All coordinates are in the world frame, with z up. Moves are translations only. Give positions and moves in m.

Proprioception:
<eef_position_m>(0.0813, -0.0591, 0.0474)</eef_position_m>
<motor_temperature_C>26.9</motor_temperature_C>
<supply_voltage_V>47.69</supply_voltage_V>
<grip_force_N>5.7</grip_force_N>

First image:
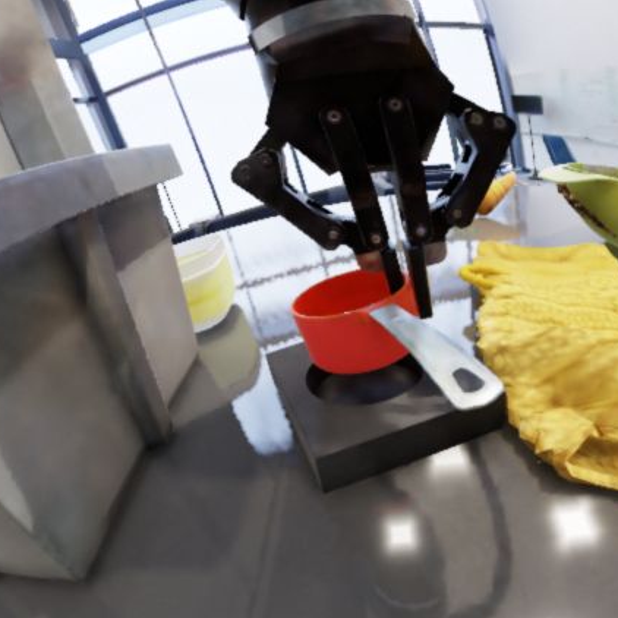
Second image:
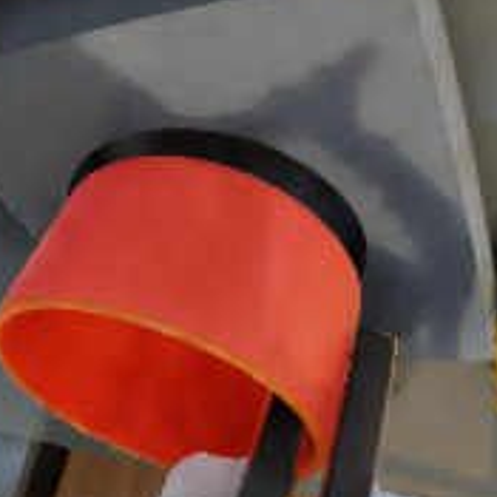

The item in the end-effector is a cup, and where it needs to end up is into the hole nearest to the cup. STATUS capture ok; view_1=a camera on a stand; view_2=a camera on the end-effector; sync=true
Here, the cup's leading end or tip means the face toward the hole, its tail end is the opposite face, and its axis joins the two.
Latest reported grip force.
5.7 N
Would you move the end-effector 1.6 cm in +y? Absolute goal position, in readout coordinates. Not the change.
(0.0813, -0.0431, 0.0474)
